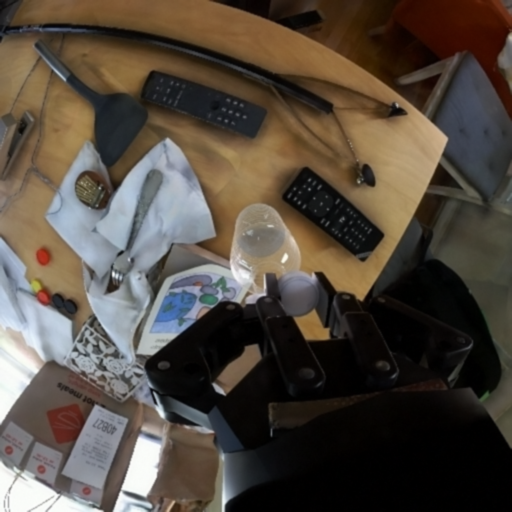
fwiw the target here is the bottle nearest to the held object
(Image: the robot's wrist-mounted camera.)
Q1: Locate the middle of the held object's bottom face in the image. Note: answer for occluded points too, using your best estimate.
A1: x=294, y=291
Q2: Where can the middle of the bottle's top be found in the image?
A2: x=268, y=278
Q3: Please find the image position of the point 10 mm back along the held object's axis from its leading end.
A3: x=297, y=296
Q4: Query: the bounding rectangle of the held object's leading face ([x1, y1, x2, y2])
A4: [273, 270, 315, 311]
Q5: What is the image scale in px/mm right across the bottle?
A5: 1.3
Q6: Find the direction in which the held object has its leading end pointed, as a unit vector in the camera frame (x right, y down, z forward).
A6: [-0.03, -0.20, 0.98]
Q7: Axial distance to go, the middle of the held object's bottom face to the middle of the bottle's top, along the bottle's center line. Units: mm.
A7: 27.7 mm
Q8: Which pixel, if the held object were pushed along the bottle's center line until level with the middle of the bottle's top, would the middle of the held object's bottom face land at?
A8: x=288, y=274
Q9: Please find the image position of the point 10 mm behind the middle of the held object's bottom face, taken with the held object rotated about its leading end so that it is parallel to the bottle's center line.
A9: x=297, y=299
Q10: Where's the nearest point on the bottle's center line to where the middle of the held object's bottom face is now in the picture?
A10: x=271, y=296
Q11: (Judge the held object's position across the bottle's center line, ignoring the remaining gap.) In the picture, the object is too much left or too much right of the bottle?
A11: Too much right
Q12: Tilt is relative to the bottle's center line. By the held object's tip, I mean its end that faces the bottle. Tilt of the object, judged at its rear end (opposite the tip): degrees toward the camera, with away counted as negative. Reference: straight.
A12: 8°
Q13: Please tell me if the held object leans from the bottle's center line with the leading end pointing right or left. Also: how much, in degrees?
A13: left, 2°
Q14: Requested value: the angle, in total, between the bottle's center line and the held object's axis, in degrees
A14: 8°
